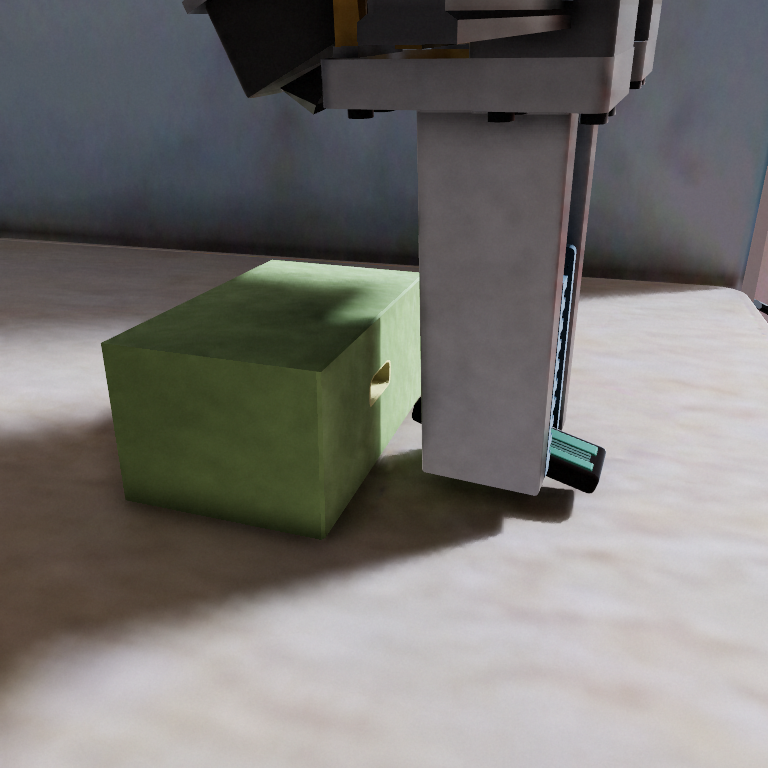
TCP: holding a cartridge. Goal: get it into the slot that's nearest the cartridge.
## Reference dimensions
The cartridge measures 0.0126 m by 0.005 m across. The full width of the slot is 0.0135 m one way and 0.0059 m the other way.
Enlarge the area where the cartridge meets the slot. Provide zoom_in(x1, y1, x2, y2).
zoom_in(300, 240, 640, 580)
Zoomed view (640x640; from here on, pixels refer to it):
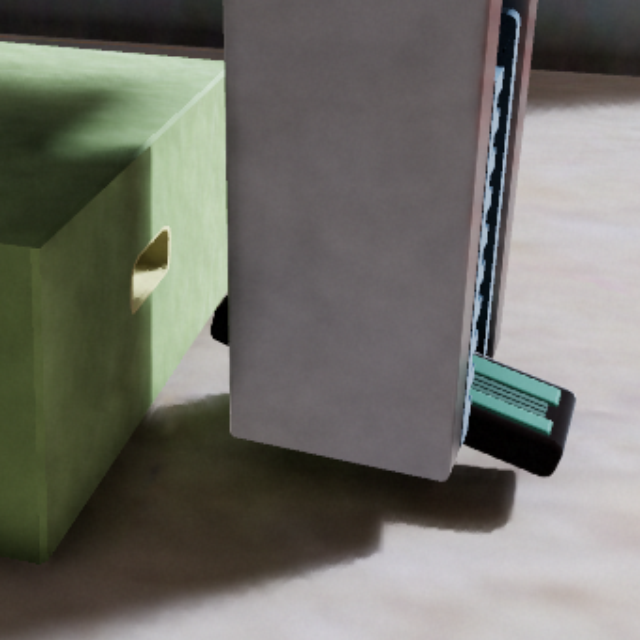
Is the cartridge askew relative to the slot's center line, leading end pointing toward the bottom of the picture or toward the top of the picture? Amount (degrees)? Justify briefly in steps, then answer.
Leading end at [228, 298]
30 mm back along its center line: [477, 400]
If it were straight, that would be at [495, 334]
The difference has a component of 67.8 px toward the bottom of the picture
At about 9.14 px/mm, that's 67.8 / 9.14 = 7.4 mm
Its tail end leans asin(7.4 / 30) = 14° that way, so its leading end points toward the top of the picture
=> Up, 14 degrees
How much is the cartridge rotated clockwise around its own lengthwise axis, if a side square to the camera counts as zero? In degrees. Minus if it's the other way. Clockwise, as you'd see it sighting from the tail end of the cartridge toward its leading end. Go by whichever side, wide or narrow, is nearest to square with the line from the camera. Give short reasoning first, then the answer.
Across its leading end, its midline runs from [224, 314] to [232, 282]
Square to the camera, that would run from [220, 316] to [236, 279]
So it's rolled about 34° anticlockwise
=> -34
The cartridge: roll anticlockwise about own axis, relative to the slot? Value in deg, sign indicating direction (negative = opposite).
6
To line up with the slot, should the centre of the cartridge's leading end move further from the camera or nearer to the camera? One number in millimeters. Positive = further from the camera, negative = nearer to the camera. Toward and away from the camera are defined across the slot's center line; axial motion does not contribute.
-0.9
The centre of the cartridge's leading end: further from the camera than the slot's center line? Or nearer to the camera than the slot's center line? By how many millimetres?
Further, 0.9 mm
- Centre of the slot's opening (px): [151, 266]
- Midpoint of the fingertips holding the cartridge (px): [371, 379]
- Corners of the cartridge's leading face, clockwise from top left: [251, 257], [242, 289], [204, 340], [213, 307]
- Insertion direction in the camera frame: [-0.95, -0.13, 0.27]
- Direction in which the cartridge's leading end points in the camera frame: [-0.90, -0.37, 0.23]
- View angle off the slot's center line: 74 degrees
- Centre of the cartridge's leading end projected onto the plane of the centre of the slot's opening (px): [150, 287]
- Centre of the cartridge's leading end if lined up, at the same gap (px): [229, 276]
